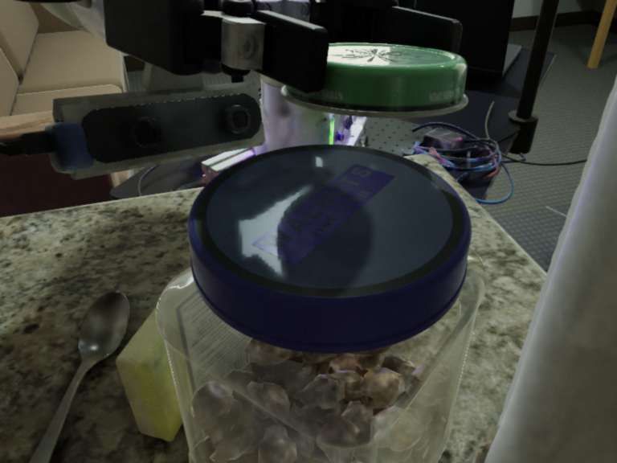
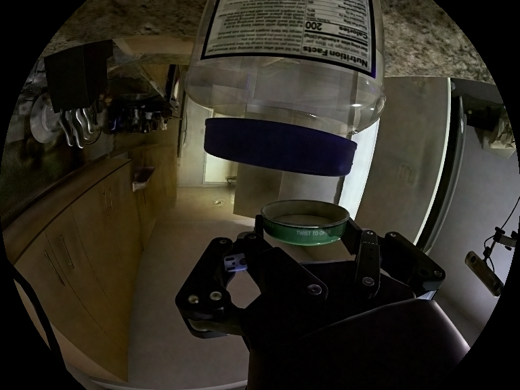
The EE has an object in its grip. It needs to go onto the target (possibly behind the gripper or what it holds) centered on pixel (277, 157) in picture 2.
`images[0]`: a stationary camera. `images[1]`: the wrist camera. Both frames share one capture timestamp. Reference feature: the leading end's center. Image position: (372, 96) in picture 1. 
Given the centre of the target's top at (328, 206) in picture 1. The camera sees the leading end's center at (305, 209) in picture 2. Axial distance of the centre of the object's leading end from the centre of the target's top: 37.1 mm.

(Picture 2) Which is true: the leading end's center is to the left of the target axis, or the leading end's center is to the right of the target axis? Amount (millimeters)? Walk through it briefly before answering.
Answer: Leading end at (305, 209), target at (277, 157)
Gap along the axis ≈ 37.1 mm
Pushed straight on, it lands at (315, 165)
Its miss has a component of 38.7 px right
Scale that way ≈ 1.28 px/mm
Offset = 38.7 / 1.28 = 30.2 mm
=> Right, 30.2 mm
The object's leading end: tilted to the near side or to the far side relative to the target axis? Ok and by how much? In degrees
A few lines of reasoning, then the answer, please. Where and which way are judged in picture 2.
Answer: Leading end at (305, 209)
10 mm back along its center line: (304, 220)
If it were straight, that would be at (302, 220)
The difference has a component of 0.5 px to the near side
At about 0.49 px/mm, that's 0.5 / 0.49 = 1.0 mm
Its rear end leans asin(1.0 / 10) = 6° that way, so its leading end points to the far side
=> Far side, 6°
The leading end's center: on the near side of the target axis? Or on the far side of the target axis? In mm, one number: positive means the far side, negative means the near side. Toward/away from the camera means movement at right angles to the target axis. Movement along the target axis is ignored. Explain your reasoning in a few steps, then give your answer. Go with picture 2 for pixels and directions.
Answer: Picture 2: leading end at (305, 209), target at (277, 157)
Picture 1: leading end at (372, 96), target at (328, 206)
Let g be the gap along the axis, d the offset away from picture 2's camera, and s the offset to the right in picture 2
s ≈ 30.4 mm
In picture 2 it looks 37.4 mm out along the axis: 0.99 g - 0.11 d + 0.01 s = 37.4
In picture 1 it looks 17.0 mm across the axis (right is positive): 0.8 d + 0.6 s = 17.0
Solving: g = 37.3 mm, d = -1.5 mm
=> -1.5
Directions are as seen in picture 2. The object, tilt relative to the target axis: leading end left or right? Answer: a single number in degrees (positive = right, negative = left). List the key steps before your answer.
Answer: Leading end at (305, 209)
10 mm back along its center line: (304, 220)
If it were straight, that would be at (302, 220)
The difference has a component of 2.0 px right
At about 1.16 px/mm, that's 2.0 / 1.16 = 1.7 mm
Its rear end leans asin(1.7 / 10) = 10° that way, so its leading end points left
=> -10
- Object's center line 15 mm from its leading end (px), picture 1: (375, 57)
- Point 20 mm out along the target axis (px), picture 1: (329, 163)
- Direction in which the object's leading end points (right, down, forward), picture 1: [-0.03, 0.91, 0.42]
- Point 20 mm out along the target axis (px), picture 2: (273, 181)
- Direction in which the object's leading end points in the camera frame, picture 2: [-0.01, -0.98, -0.20]
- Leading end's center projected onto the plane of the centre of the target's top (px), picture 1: (367, 175)
